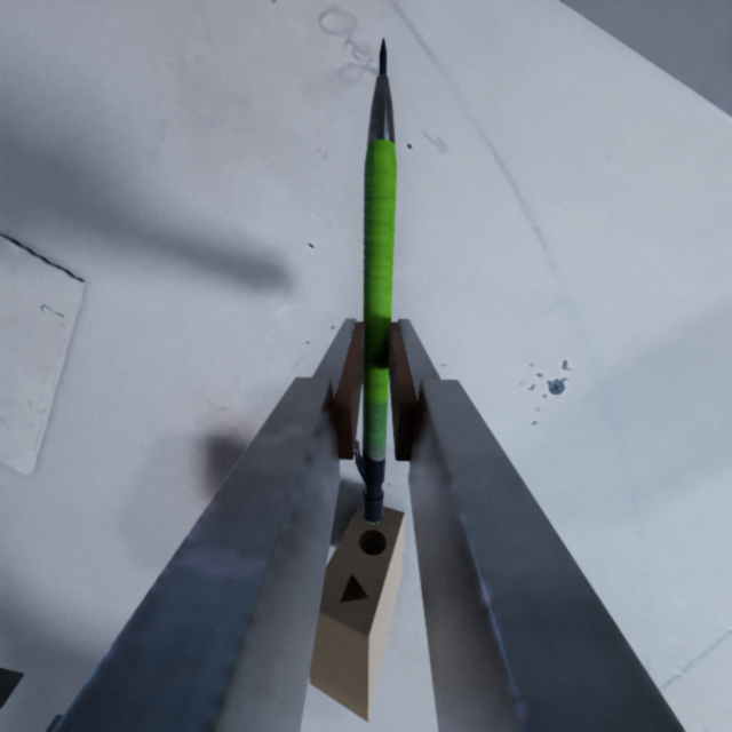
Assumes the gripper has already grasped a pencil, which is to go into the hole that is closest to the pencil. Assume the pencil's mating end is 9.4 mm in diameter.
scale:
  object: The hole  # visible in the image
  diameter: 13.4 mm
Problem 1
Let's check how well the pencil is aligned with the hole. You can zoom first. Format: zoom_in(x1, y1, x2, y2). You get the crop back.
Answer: zoom_in(290, 430, 490, 630)
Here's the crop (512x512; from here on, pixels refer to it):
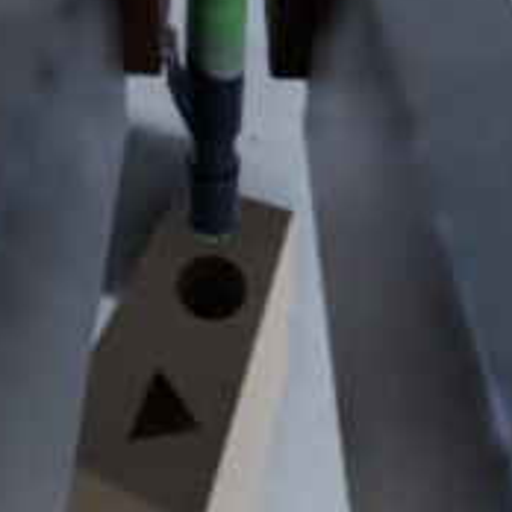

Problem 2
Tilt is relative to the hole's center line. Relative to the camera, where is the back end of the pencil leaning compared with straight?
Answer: Toward the camera

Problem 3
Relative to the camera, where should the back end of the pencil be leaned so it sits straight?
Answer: Away from the camera

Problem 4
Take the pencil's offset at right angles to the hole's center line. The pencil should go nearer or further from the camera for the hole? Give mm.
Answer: Further, 6 mm.

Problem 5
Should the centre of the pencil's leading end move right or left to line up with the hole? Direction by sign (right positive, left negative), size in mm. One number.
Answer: 0
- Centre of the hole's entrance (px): [211, 286]
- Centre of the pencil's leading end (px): [211, 216]
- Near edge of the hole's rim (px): [211, 320]
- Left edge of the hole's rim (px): [176, 284]
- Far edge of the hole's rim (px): [212, 255]
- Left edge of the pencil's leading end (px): [185, 215]
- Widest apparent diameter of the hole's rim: 71 px
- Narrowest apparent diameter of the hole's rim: 65 px
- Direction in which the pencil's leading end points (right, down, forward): [-0.01, 0.96, 0.29]
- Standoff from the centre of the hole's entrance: 21 mm
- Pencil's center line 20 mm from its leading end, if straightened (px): [213, 115]
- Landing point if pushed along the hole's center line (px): [210, 314]
